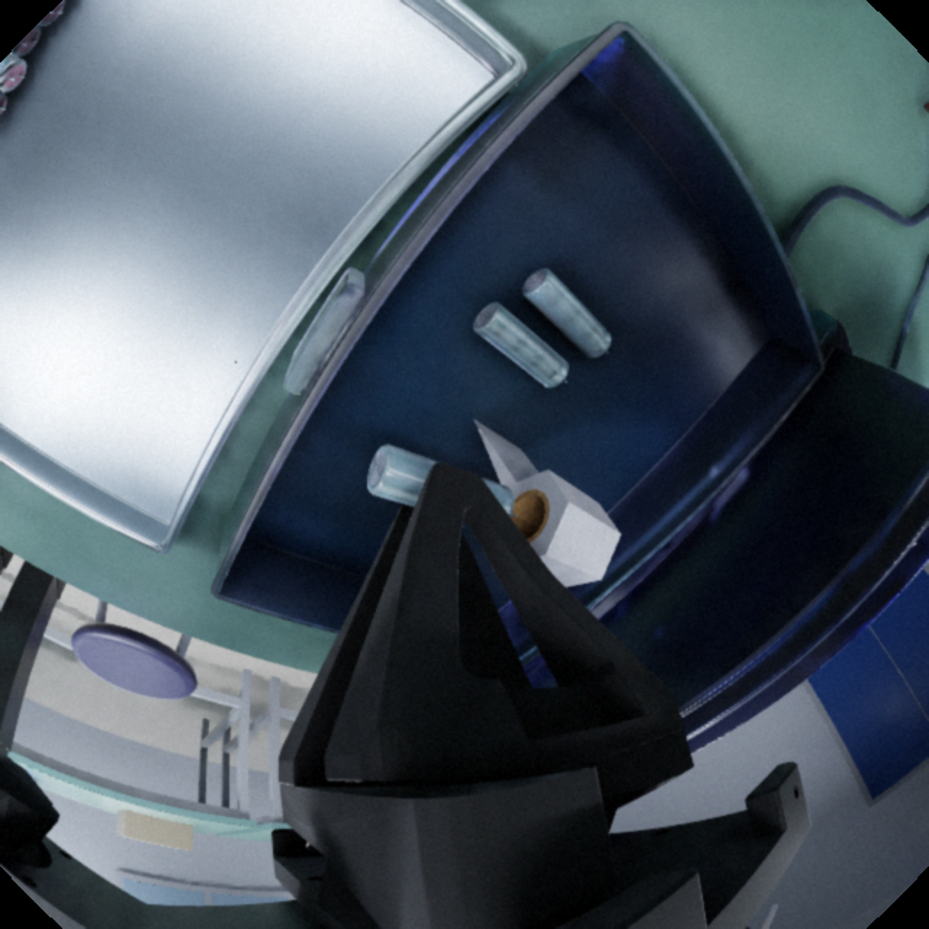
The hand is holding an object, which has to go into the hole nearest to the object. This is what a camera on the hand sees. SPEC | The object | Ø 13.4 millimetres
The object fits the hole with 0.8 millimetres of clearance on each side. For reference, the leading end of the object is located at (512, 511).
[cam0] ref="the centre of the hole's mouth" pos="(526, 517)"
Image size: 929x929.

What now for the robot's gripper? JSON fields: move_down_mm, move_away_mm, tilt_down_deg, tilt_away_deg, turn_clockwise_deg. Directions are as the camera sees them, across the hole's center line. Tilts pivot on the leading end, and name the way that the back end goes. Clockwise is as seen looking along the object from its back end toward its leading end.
{"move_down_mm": -0.5, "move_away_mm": -1.9, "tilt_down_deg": -8, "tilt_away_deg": -3, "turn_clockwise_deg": 0}
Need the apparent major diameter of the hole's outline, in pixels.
49
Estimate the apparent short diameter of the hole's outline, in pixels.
33
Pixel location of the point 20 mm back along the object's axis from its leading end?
(457, 494)
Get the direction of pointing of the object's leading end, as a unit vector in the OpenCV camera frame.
[0.82, 0.30, 0.48]
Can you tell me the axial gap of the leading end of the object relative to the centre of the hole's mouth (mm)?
4
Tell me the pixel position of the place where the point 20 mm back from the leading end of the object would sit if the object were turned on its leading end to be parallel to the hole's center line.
(463, 486)
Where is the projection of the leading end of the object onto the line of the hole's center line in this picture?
(516, 512)
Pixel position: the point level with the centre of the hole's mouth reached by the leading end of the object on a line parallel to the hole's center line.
(521, 516)
